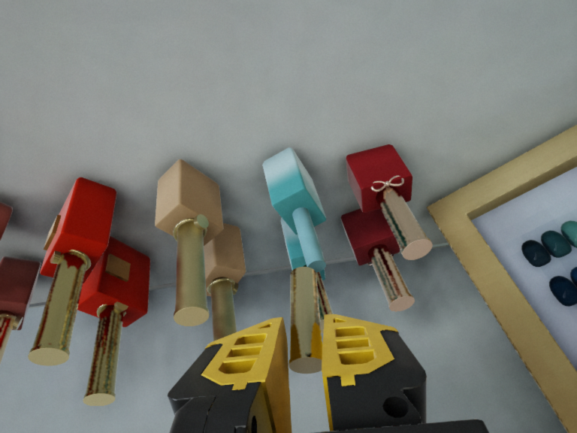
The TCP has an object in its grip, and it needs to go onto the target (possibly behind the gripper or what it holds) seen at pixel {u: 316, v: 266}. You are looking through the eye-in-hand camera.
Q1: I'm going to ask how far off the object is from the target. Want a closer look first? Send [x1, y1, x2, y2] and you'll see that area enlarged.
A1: [250, 250, 350, 350]
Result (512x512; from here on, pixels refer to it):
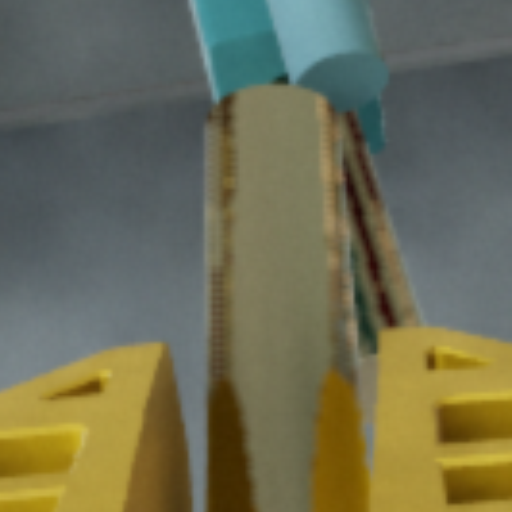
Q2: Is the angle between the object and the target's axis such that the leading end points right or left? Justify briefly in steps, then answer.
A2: Leading end at (272, 124)
30 mm back along its center line: (285, 418)
If it were straight, that would be at (348, 412)
The difference has a component of 62.7 px left
At about 12.04 px/mm, that's 62.7 / 12.04 = 5.2 mm
Its rear end leans asin(5.2 / 30) = 10° that way, so its leading end points right
Final answer: Right
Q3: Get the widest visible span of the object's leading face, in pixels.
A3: 134 px
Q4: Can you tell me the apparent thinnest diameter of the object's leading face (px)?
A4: 81 px
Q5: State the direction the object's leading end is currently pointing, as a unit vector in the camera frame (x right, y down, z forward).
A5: [-0.01, -0.71, 0.71]
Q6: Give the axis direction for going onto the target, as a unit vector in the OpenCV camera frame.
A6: [-0.19, -0.69, 0.70]
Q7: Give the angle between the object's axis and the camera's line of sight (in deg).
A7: 53°
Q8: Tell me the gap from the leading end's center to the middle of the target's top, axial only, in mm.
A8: 3.1 mm
